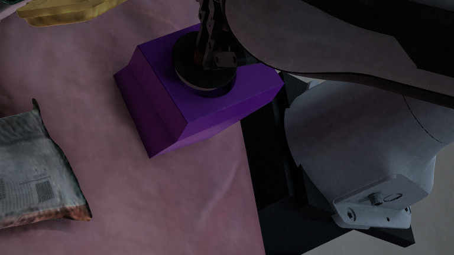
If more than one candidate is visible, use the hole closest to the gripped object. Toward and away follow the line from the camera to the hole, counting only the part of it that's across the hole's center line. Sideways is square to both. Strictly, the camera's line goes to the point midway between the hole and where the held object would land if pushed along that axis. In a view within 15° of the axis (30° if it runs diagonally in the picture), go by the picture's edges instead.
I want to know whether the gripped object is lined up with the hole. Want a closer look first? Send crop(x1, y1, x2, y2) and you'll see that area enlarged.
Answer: crop(130, 20, 270, 160)
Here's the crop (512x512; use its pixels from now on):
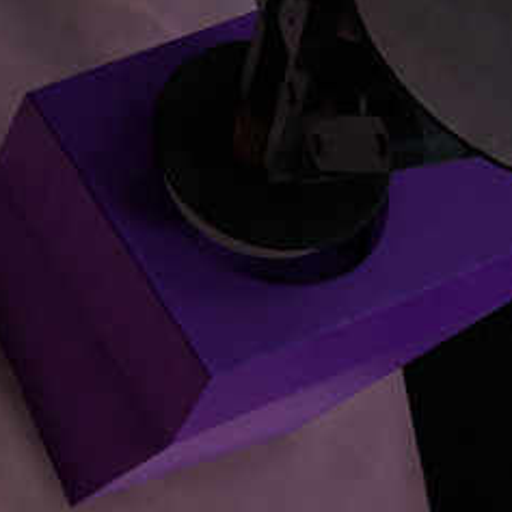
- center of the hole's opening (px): (272, 178)
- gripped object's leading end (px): (260, 171)
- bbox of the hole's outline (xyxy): [153, 75, 388, 285]
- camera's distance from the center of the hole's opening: 88.6 cm
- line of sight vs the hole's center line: 38°
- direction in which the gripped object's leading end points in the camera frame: [-0.27, 0.48, 0.84]
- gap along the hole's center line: 0.0036 m
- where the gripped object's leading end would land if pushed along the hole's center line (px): (255, 179)
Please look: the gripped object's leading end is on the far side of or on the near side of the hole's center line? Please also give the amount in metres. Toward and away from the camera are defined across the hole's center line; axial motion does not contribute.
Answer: 0.0028 m to the near side
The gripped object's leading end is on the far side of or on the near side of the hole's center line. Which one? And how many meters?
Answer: 0.0028 m to the near side
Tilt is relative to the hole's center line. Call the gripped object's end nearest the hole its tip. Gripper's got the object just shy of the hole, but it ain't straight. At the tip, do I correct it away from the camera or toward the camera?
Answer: Toward
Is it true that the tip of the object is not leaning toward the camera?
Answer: Yes
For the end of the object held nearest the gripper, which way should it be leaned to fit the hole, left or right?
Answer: right
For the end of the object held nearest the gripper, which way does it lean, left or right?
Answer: left
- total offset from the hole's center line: 0.0044 m
